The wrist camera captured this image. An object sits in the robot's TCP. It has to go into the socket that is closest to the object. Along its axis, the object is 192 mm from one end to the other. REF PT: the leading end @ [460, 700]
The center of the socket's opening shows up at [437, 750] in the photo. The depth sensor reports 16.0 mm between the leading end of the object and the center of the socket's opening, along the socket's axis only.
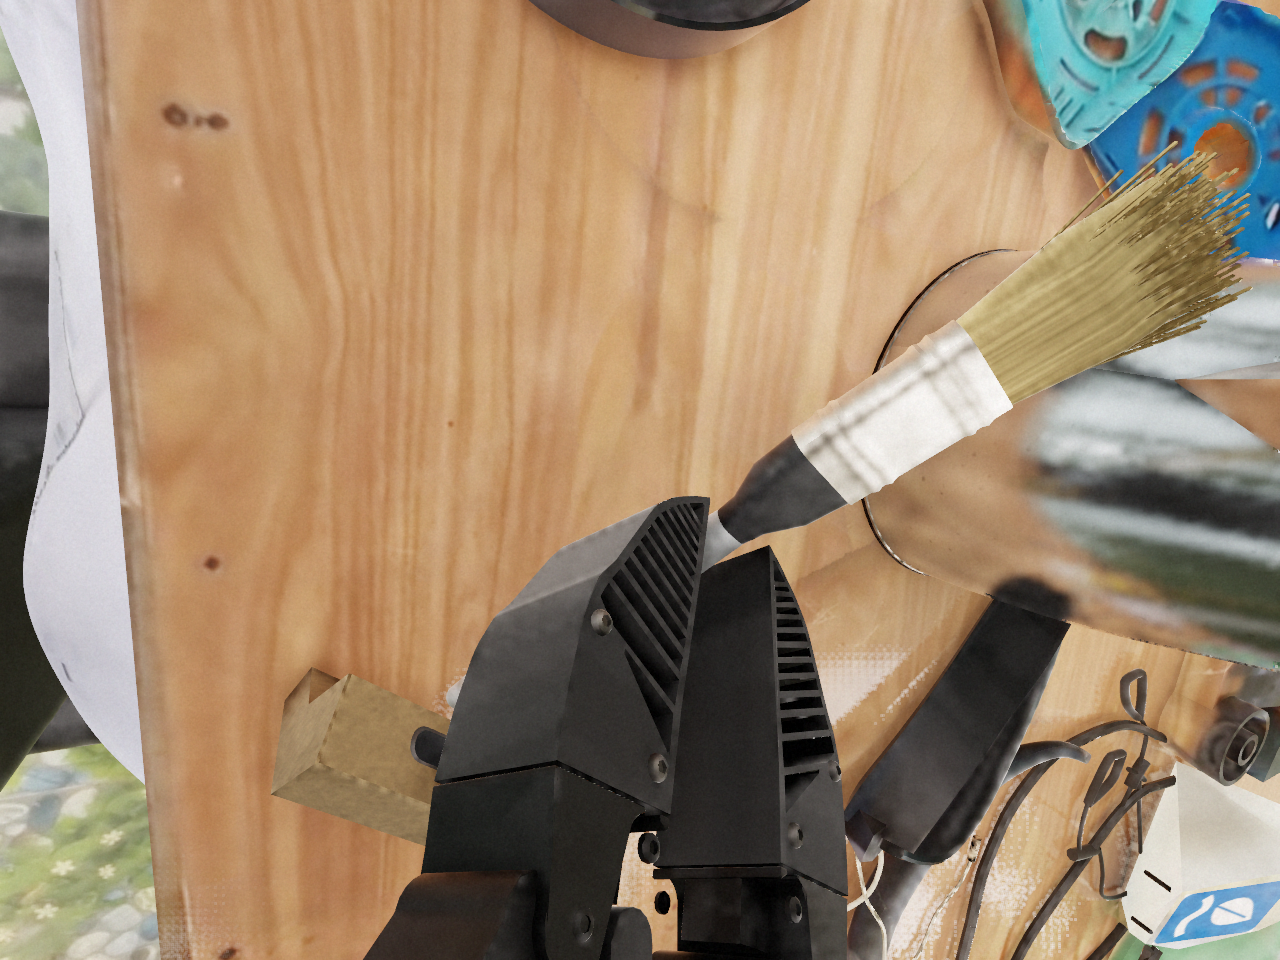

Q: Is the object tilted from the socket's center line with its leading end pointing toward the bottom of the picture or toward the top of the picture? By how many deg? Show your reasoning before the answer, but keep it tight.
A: Leading end at [460, 700]
50 mm back along its center line: [587, 618]
If it were straight, that would be at [587, 616]
The difference has a component of 1.8 px toward the bottom of the picture
At about 4.11 px/mm, that's 1.8 / 4.11 = 0.4 mm
Its tail end leans asin(0.4 / 50) = 0° that way
So: 0°
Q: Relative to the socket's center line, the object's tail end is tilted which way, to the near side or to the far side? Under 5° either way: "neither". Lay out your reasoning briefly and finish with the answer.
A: If it were straight, the object would be seen about 44° from end-on
It's seen about 43° from end-on
Its tail end leans 44 - 43 = 1° to the near side, so its leading end points to the far side
So: neither
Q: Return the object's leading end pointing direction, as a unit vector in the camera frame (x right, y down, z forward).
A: [-0.74, 0.54, 0.39]
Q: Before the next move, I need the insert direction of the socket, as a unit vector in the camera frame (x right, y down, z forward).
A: [-0.74, 0.55, 0.38]
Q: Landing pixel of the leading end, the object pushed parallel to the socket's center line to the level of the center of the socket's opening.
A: [425, 723]
